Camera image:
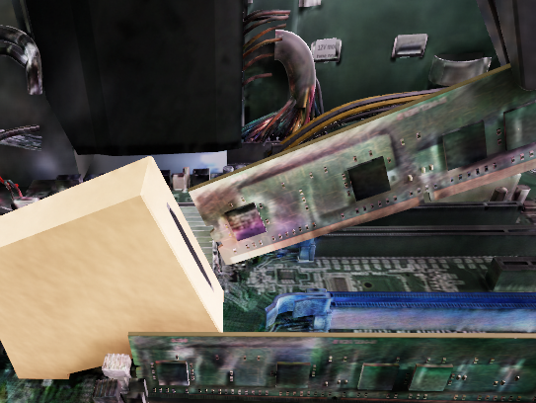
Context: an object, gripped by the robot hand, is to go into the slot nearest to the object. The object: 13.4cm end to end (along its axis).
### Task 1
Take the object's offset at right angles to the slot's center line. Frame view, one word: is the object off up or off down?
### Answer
up
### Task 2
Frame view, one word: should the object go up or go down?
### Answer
down
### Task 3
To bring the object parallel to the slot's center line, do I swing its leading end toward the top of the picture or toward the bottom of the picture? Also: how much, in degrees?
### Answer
1° up
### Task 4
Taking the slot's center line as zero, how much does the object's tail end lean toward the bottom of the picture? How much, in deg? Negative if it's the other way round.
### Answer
-1
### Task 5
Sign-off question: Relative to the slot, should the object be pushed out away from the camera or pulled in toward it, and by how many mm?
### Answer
In toward the camera, 7.6 mm
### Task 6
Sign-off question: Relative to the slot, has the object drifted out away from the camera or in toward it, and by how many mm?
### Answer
Out away from the camera, 7.6 mm
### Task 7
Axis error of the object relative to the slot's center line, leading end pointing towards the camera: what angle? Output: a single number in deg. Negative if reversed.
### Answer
1
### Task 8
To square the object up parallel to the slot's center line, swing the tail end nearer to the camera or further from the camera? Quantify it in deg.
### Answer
1° nearer
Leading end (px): (208, 229)
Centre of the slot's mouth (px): (191, 250)
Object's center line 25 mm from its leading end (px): (287, 201)
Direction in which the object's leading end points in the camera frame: [-0.89, 0.30, 0.34]
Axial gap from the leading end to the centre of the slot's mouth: 4.8 mm
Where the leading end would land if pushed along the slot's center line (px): (193, 233)
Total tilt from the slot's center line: 2°
